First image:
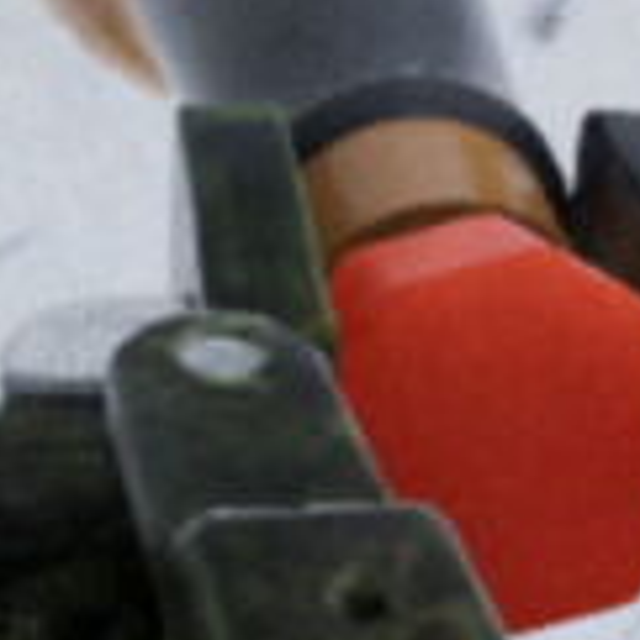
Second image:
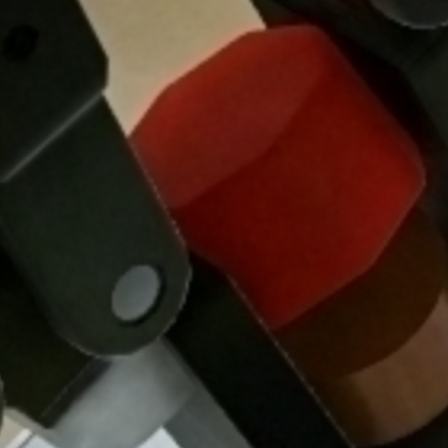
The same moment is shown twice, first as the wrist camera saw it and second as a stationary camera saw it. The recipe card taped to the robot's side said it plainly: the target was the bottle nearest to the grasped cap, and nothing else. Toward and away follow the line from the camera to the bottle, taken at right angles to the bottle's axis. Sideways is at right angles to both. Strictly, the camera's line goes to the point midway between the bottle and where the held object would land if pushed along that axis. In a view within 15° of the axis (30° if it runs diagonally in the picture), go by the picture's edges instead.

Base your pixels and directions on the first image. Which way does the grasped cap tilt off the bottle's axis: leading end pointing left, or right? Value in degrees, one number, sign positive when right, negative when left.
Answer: -8

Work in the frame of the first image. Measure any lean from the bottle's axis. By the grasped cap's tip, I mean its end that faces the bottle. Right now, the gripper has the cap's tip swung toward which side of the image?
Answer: Left

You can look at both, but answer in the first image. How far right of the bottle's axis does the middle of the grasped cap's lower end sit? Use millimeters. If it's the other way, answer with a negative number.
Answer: 0

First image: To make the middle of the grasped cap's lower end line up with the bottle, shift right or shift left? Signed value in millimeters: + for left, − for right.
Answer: 0

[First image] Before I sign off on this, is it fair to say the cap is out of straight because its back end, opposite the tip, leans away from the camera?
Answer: No
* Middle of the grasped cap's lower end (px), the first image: (465, 404)
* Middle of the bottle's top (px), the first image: (440, 332)
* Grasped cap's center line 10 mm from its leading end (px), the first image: (500, 431)
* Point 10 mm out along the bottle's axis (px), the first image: (471, 413)
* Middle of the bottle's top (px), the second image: (335, 283)
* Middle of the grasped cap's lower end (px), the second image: (309, 231)
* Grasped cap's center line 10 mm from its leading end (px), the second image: (240, 151)
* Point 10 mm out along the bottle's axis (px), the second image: (298, 217)
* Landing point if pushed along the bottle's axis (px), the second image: (339, 285)
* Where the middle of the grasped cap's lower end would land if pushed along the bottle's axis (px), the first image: (440, 338)

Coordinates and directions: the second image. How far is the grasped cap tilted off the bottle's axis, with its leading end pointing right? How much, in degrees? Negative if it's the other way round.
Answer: 10

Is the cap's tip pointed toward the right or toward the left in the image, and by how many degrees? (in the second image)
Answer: Toward the right, 10°
